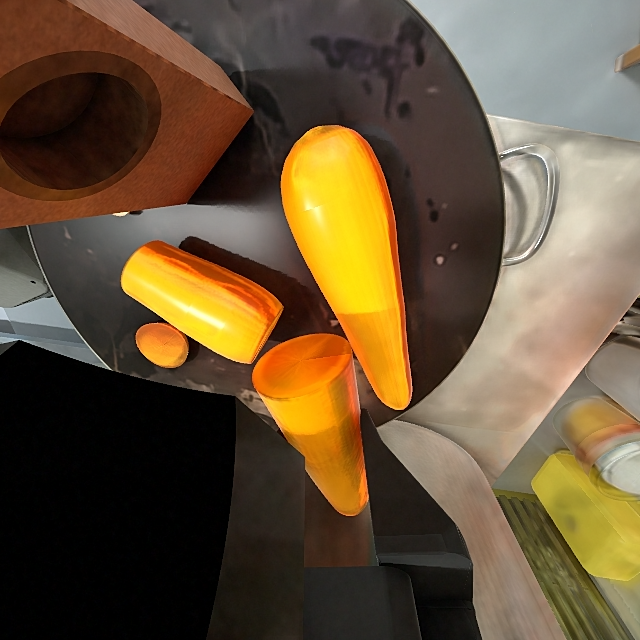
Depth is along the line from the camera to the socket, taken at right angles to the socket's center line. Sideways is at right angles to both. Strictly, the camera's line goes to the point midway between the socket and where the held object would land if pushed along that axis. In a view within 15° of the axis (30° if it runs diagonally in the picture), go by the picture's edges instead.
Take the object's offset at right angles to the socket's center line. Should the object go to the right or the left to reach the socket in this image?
The right

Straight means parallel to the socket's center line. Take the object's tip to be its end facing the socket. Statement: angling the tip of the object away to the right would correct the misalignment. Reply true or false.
false

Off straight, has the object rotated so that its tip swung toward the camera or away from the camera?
Toward the camera

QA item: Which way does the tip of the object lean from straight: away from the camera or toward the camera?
The tip leans 16° toward the camera.

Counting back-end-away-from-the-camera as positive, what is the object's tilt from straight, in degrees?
16 degrees
